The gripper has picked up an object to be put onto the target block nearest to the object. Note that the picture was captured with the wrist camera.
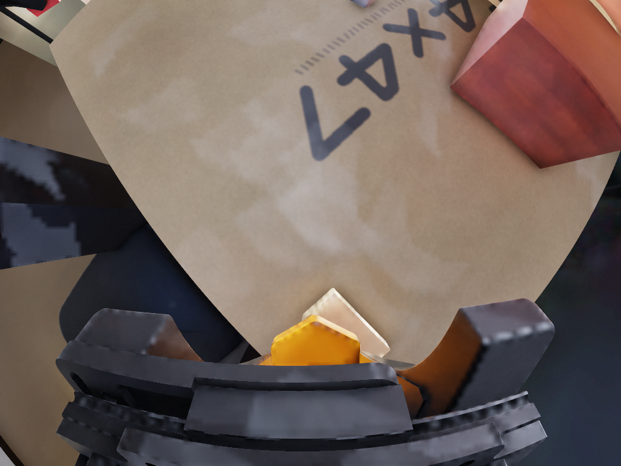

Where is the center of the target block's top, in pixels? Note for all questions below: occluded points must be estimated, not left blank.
(347, 337)
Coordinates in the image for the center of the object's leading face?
(315, 358)
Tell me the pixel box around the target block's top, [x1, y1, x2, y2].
[300, 291, 391, 377]
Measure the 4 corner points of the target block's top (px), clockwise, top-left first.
(300, 322), (334, 291), (391, 350), (359, 377)
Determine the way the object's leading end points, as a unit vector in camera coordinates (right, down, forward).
[0.00, 0.06, 1.00]
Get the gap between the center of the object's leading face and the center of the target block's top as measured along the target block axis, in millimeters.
22.7
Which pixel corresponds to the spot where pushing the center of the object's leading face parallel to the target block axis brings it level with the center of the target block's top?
(315, 342)
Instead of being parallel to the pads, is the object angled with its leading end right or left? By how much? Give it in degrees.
1° left
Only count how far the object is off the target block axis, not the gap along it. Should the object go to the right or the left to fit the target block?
It should go to the right.
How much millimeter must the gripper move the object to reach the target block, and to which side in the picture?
21.4 mm to the right
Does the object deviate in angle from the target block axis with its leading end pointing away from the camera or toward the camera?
away
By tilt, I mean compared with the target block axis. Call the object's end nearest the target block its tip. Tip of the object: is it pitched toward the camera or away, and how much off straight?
Away, 5°
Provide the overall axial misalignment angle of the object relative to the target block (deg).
6
